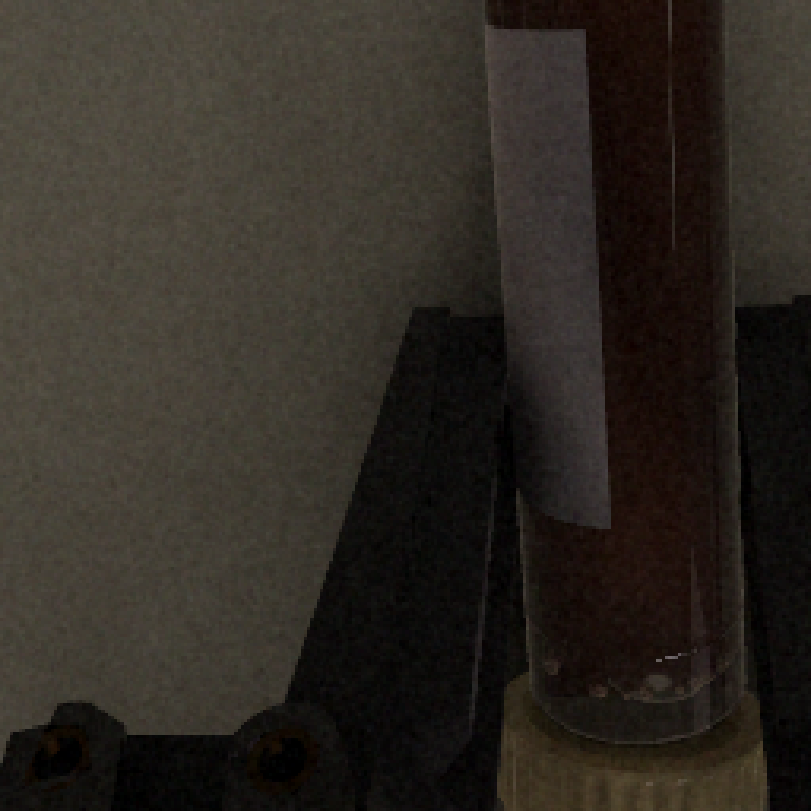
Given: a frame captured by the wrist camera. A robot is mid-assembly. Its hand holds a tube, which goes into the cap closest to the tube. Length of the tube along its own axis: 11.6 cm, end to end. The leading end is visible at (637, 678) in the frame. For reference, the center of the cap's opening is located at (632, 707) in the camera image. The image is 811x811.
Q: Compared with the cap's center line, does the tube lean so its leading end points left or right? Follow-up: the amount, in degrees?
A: Right, 4.0 degrees
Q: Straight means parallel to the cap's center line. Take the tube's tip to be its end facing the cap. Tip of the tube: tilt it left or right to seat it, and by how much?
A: Left by 4.0°
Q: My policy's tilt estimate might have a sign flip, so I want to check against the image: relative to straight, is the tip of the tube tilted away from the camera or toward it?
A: The tip is tilted away from the camera.
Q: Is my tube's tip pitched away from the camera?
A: Yes.
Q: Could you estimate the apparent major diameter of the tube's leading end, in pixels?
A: 215 px
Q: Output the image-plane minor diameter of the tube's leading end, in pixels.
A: 132 px
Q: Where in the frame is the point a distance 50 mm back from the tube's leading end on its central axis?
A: (619, 308)
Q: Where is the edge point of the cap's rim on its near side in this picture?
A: (630, 760)
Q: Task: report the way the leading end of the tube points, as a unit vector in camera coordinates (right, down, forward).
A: [0.07, 0.97, 0.23]
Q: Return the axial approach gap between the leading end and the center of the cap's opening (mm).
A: 3.8 mm
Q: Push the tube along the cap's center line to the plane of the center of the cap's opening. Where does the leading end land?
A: (636, 708)
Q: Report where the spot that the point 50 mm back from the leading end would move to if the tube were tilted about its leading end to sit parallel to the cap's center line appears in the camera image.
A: (649, 289)
